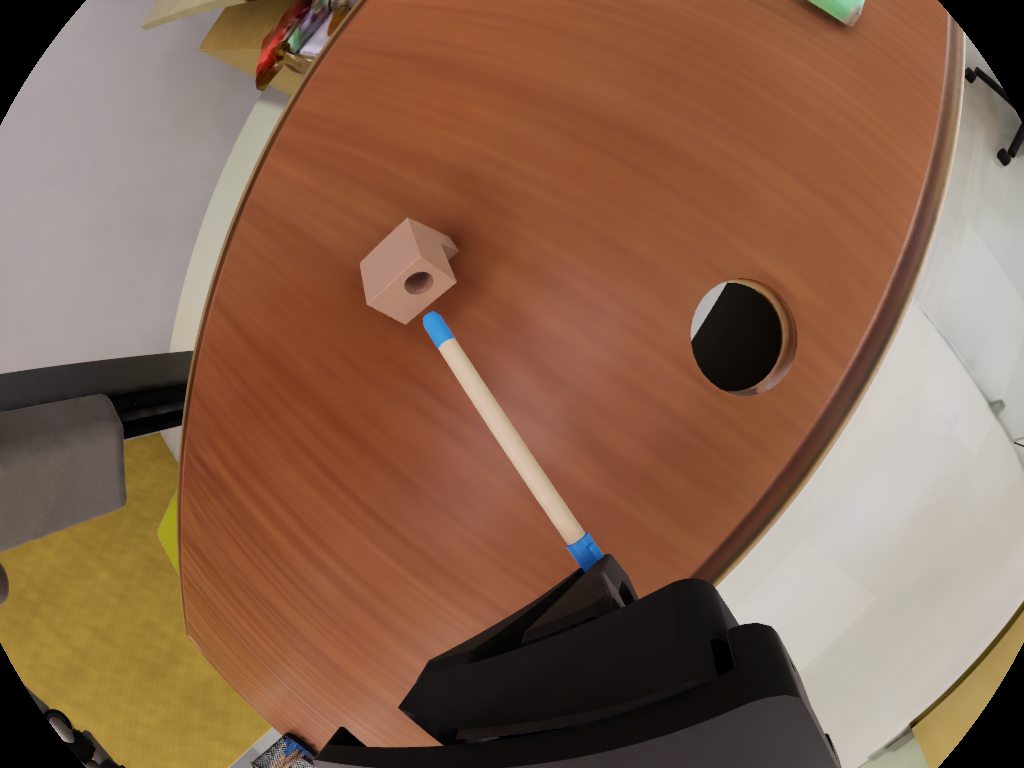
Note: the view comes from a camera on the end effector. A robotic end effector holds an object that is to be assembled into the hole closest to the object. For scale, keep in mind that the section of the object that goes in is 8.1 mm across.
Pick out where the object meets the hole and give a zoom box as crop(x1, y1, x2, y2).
crop(370, 210, 540, 380)
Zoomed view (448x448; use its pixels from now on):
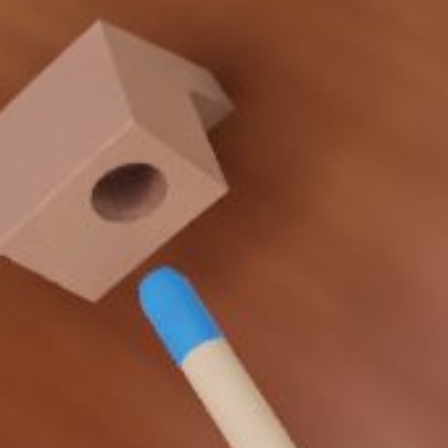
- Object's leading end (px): [155, 279]
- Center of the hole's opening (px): [129, 193]
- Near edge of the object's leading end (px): [153, 269]
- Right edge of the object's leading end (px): [175, 268]
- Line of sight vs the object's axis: 64.6°
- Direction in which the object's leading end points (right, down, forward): [-0.55, -0.81, 0.18]
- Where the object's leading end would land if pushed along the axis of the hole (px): [124, 182]
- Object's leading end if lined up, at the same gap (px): [161, 290]
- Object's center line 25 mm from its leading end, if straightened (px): [199, 408]
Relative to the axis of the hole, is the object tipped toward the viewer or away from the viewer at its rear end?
Away
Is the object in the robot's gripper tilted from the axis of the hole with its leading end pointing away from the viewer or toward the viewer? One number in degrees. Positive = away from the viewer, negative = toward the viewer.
-15.4
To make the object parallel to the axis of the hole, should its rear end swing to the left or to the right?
Left
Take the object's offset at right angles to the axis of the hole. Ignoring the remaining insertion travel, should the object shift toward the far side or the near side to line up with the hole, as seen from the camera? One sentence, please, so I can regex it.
It should shift toward the far side.
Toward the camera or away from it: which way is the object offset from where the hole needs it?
Toward
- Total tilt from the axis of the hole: 19.7°
